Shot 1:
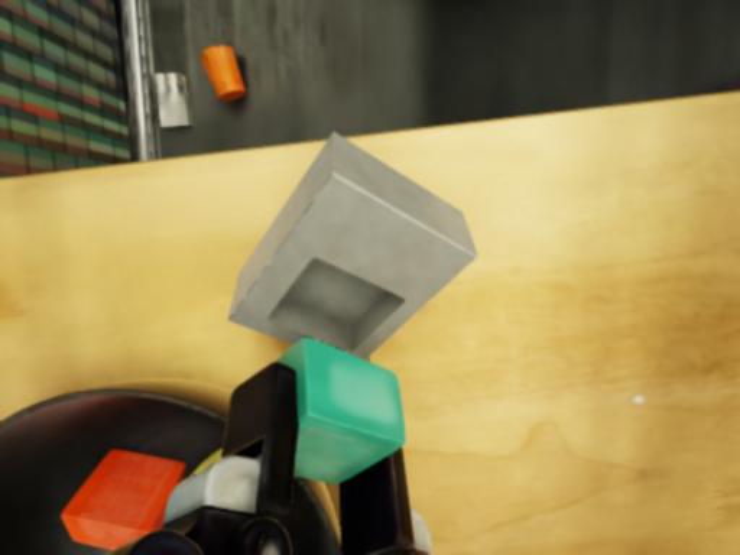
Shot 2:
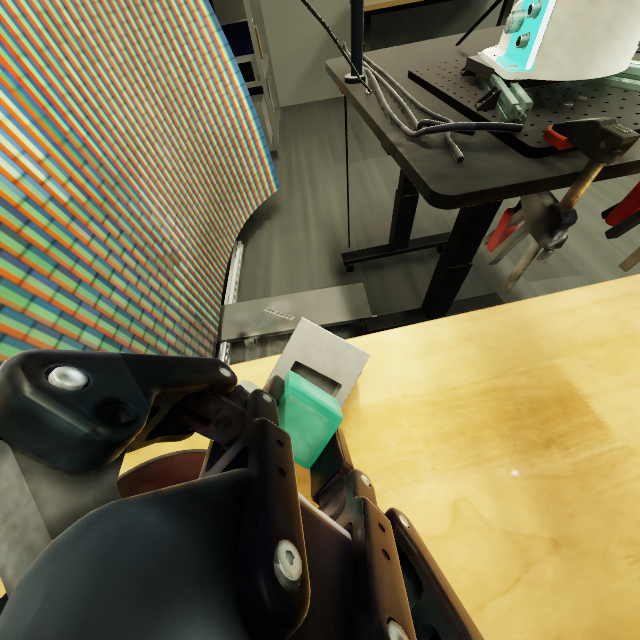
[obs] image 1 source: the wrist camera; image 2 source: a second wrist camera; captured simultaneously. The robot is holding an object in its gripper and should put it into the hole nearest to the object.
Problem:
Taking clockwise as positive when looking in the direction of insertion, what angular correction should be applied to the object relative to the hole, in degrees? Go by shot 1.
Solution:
-6°
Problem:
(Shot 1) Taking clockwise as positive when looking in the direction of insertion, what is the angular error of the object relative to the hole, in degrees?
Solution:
6°
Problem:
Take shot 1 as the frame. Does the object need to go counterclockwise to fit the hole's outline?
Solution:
Yes
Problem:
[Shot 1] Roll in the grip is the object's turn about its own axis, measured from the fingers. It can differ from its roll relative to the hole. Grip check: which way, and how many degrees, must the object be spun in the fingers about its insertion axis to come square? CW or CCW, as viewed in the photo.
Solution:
CW 8°
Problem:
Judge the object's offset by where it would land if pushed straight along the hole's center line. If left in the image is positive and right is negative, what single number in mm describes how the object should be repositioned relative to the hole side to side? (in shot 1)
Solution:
-4.1 mm
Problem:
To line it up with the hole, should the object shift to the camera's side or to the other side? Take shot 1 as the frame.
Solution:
the other side
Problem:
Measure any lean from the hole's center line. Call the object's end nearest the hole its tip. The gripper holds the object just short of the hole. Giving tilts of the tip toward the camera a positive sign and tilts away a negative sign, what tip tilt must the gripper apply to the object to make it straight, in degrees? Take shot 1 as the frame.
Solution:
-3°
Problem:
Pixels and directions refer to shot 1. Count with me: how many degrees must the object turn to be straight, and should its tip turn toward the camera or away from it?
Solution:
3 degrees, away from the camera.
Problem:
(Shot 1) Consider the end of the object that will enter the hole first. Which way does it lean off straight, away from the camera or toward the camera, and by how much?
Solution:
Toward the camera, 3°
